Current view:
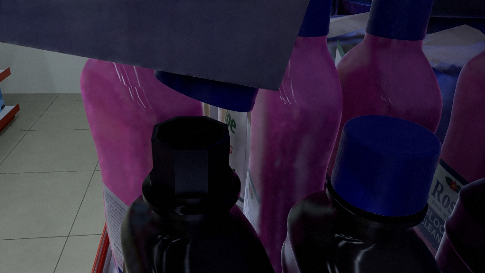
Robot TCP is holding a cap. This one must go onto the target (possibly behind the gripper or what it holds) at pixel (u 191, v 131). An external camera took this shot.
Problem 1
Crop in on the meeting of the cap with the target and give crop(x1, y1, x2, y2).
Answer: crop(100, 10, 310, 220)
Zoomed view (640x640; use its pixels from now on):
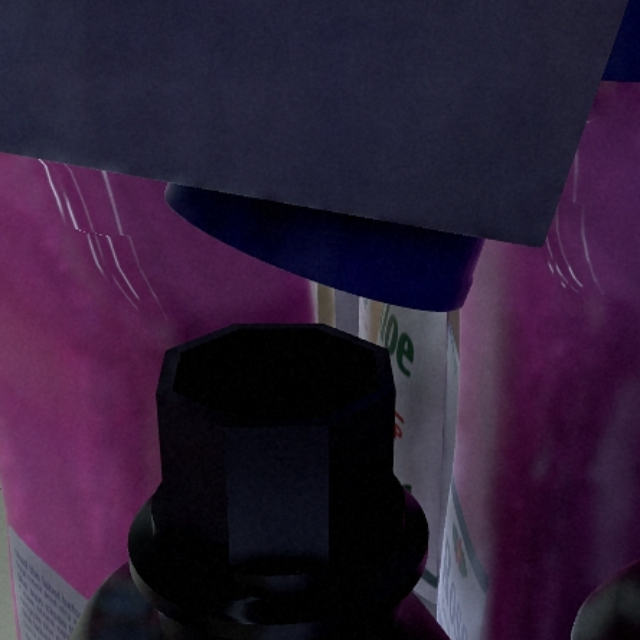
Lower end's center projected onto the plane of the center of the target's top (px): (317, 362)

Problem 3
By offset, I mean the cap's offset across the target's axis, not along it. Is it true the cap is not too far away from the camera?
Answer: No

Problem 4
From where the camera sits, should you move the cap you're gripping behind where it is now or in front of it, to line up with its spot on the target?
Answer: In front
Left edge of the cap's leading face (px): (163, 194)
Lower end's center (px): (317, 248)
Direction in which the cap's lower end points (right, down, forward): [-0.36, 0.90, 0.26]
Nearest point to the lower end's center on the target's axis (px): (277, 254)

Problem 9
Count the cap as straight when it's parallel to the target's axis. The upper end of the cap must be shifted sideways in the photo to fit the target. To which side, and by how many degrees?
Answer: Left, 19°

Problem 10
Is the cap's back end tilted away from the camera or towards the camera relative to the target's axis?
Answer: Away

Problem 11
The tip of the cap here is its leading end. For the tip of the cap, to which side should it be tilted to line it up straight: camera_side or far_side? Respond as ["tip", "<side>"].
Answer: ["tip", "far_side"]
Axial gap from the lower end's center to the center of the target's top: 11.5 mm
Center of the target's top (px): (279, 370)
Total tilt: 21°
